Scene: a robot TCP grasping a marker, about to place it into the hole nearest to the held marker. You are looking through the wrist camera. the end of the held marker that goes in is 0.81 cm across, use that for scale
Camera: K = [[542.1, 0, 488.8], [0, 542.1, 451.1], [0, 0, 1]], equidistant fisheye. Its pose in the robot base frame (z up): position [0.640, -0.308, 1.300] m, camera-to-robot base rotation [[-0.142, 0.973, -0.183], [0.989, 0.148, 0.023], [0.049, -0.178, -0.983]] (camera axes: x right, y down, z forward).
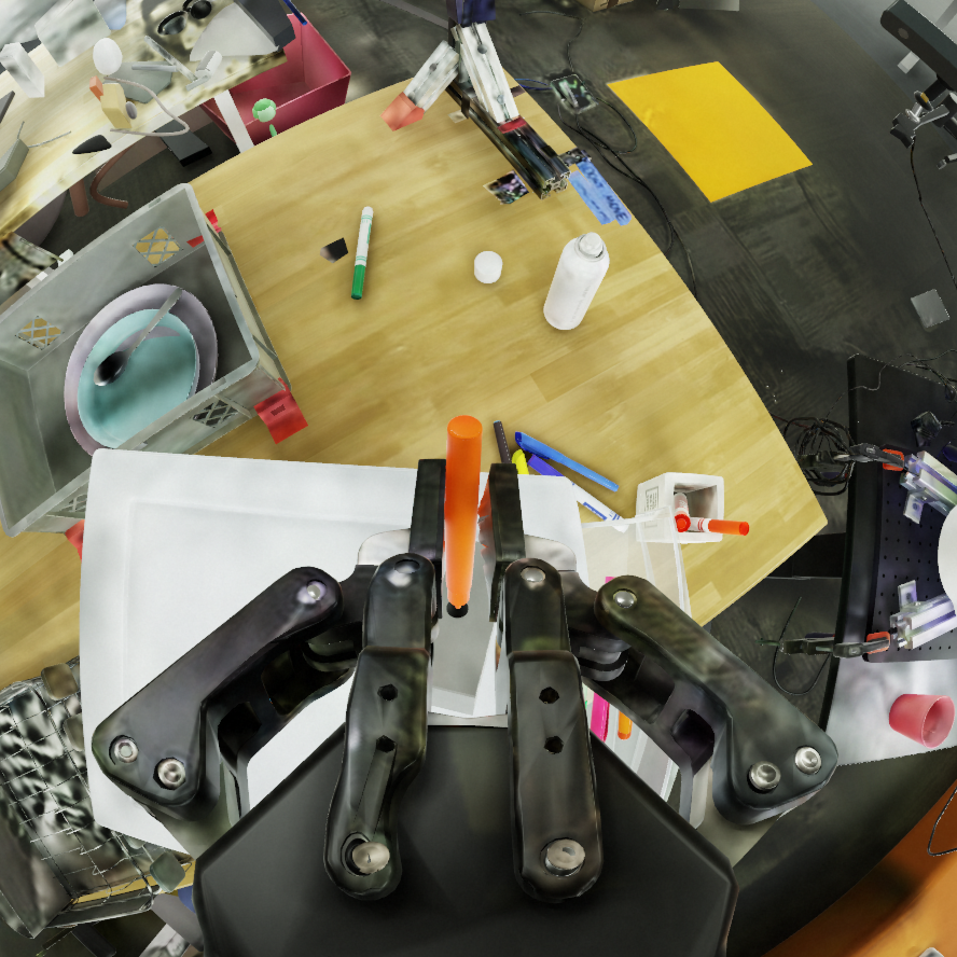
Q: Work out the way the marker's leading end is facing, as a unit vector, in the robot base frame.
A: [0.52, 0.05, -0.85]

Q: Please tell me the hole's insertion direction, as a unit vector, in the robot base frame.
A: [0.58, 0.05, -0.82]

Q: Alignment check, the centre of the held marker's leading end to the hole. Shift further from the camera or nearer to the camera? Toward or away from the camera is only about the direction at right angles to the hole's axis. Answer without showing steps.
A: Further
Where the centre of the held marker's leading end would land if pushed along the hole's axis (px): [457, 628]
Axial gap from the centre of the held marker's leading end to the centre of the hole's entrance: 17.8 mm
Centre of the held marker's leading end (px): [458, 607]

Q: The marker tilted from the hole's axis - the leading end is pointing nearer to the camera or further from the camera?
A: Further

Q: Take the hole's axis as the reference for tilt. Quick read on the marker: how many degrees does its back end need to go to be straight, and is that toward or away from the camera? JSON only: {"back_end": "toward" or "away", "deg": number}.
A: {"back_end": "away", "deg": 4}
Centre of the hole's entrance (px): [457, 608]
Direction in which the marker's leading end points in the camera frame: [-0.06, 0.66, 0.75]

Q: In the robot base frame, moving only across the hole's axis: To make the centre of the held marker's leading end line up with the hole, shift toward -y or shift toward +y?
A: -y
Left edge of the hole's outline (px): [446, 607]
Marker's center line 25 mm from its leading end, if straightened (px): [459, 572]
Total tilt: 4°
